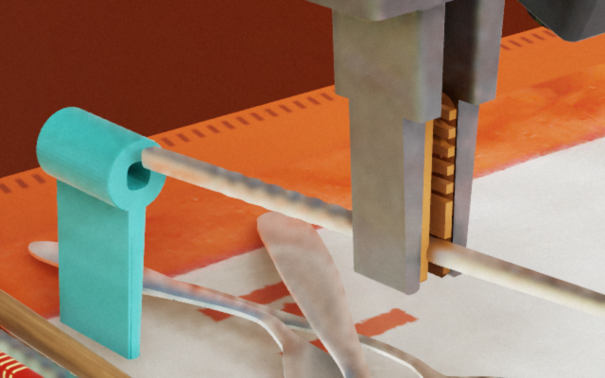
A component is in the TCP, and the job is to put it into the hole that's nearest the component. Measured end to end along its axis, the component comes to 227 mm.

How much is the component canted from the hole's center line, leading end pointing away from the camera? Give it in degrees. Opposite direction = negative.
3
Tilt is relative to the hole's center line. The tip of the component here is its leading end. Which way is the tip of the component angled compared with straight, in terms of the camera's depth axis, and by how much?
Away from the camera, 3°
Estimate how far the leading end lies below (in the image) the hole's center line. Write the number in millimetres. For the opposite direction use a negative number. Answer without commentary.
-5
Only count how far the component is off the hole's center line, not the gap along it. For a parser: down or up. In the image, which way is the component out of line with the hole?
up
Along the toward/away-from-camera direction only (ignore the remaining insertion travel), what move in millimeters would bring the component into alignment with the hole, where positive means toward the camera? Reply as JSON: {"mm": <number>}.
{"mm": -5}
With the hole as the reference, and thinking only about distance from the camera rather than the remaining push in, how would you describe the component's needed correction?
Further from the camera
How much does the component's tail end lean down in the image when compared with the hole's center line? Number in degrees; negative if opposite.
-4
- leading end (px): [148, 156]
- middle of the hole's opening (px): [138, 175]
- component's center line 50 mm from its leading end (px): [289, 202]
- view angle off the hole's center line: 44°
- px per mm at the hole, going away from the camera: 3.0
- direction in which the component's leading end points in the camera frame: [-0.68, -0.22, 0.70]
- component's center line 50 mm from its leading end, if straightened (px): [290, 220]
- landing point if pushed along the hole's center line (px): [134, 150]
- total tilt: 5°
